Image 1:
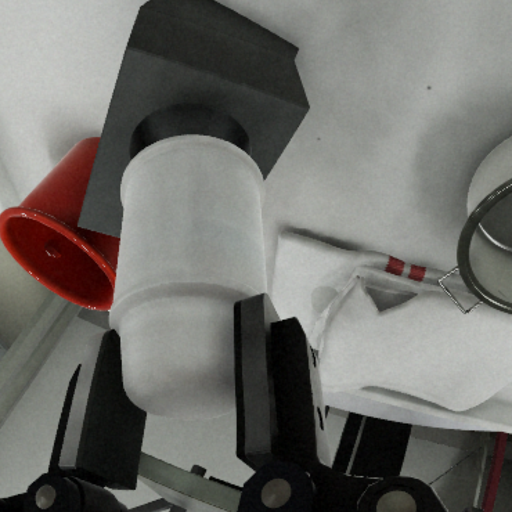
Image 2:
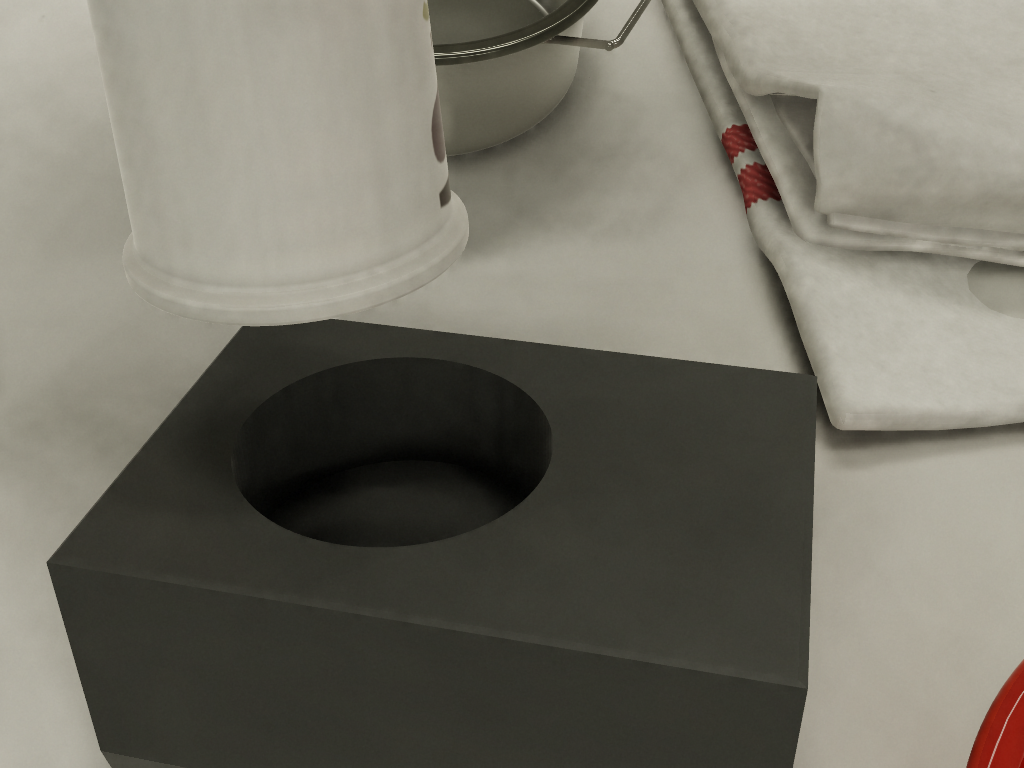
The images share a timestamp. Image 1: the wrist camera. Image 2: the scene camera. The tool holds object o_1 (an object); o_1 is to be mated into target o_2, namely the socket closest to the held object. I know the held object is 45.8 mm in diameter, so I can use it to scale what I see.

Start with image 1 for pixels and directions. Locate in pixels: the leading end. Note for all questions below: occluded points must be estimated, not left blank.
(192, 193)
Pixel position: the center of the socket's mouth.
(190, 154)
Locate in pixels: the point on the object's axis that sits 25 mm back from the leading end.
(191, 253)
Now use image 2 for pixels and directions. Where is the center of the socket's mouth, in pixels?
(393, 441)
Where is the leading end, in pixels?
(300, 245)
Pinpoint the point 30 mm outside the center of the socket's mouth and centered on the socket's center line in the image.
(380, 262)
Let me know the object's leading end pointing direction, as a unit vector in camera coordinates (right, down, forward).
[0.05, 0.85, 0.53]
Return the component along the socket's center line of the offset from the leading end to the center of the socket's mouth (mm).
32.2
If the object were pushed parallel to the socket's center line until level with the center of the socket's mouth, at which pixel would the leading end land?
(321, 438)
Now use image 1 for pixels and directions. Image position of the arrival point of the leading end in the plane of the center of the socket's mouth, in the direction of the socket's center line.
(195, 132)
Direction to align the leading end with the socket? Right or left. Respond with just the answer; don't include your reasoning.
Left
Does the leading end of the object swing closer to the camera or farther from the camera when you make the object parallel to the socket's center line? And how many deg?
2.7 degrees closer
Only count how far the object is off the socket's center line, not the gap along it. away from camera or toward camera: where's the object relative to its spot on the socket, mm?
toward camera, 10.8 mm
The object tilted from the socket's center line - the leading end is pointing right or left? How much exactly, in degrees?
1.6 degrees left
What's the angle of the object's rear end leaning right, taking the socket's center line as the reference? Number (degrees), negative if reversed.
1.6
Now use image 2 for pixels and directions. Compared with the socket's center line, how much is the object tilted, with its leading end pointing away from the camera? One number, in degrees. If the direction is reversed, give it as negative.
-1.8
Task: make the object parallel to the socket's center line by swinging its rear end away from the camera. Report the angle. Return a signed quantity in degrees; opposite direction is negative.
-1.8
